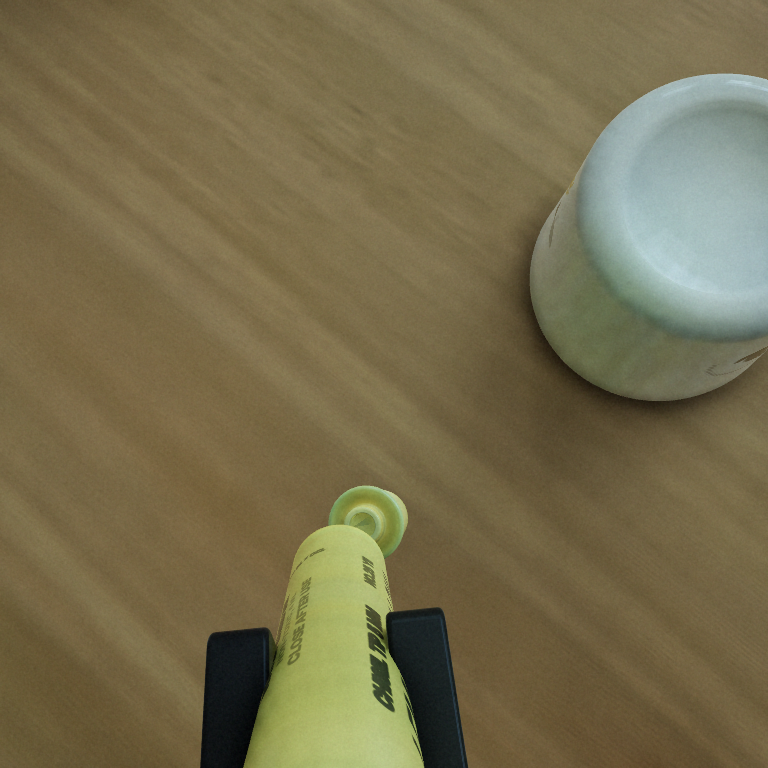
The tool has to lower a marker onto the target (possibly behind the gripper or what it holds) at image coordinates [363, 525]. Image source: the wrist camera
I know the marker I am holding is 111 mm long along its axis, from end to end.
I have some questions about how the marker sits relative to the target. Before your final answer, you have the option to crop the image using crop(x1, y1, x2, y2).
crop(250, 500, 420, 670)
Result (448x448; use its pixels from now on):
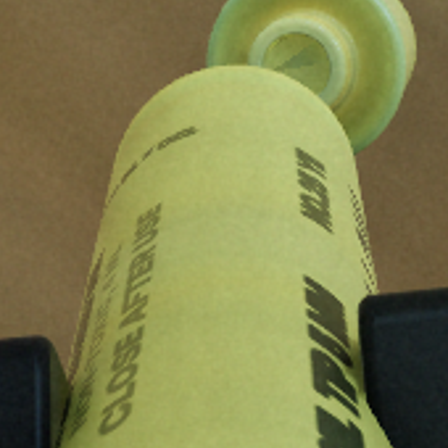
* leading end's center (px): (234, 182)
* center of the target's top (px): (298, 67)
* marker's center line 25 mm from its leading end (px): (232, 282)
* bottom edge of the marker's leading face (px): (234, 302)
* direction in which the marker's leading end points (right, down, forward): [-0.05, 0.00, 1.00]

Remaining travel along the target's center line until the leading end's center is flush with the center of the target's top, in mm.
Hard to tell when looking along the axis: probably 21 to 40 mm. A side view would settle it.
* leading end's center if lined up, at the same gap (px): (235, 96)
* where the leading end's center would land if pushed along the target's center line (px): (298, 139)

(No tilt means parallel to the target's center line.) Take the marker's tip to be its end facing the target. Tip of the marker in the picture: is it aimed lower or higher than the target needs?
higher

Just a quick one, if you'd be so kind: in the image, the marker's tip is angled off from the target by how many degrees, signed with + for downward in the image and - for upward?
-6.7°

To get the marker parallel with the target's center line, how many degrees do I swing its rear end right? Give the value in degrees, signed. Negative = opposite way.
-11.1

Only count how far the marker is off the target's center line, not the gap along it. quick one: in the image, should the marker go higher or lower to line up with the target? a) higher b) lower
a

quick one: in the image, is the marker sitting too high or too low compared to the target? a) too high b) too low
b
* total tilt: 13.0 degrees
